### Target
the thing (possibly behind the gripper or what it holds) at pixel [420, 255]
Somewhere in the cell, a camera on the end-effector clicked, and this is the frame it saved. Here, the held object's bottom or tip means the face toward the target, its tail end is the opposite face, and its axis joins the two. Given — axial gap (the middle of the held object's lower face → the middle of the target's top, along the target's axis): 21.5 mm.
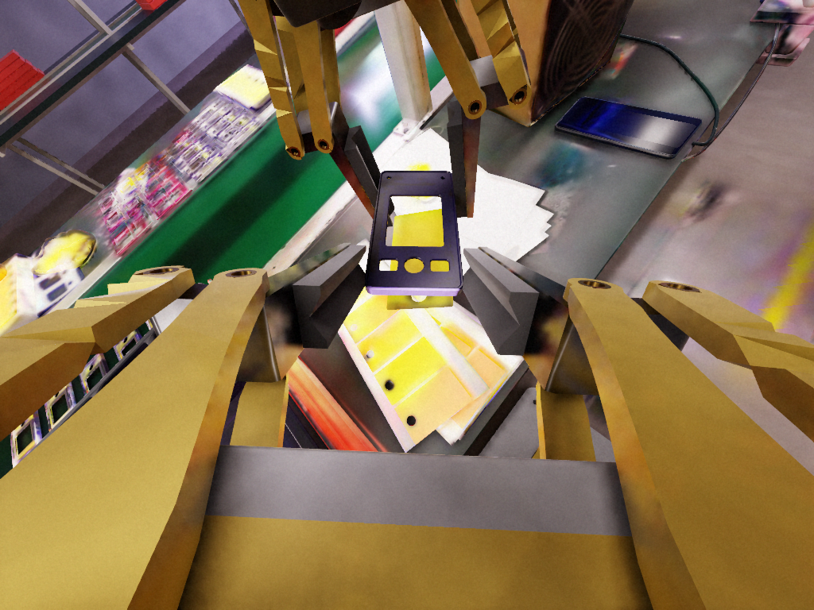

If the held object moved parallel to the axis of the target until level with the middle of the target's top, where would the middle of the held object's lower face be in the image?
(421, 246)
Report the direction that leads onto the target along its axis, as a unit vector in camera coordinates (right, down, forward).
[0.27, 0.36, 0.89]
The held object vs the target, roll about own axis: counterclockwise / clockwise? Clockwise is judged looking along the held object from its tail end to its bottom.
counterclockwise
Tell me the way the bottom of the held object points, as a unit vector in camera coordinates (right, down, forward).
[0.01, 0.49, 0.87]
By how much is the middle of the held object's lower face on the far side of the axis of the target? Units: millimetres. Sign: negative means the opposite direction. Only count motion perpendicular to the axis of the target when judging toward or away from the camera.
6.8
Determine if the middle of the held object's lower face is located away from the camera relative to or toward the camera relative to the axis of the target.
away
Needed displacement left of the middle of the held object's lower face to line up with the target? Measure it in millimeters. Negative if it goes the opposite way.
3.3
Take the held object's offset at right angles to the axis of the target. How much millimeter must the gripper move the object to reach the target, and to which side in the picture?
3.3 mm to the left
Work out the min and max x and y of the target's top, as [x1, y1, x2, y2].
[385, 206, 453, 309]
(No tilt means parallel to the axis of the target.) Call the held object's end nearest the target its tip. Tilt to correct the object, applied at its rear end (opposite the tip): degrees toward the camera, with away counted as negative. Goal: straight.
3°
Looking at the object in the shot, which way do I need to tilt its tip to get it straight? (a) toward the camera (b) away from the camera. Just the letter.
b
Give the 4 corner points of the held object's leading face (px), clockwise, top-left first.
(380, 178), (451, 178), (462, 297), (364, 295)
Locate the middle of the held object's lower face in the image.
(414, 227)
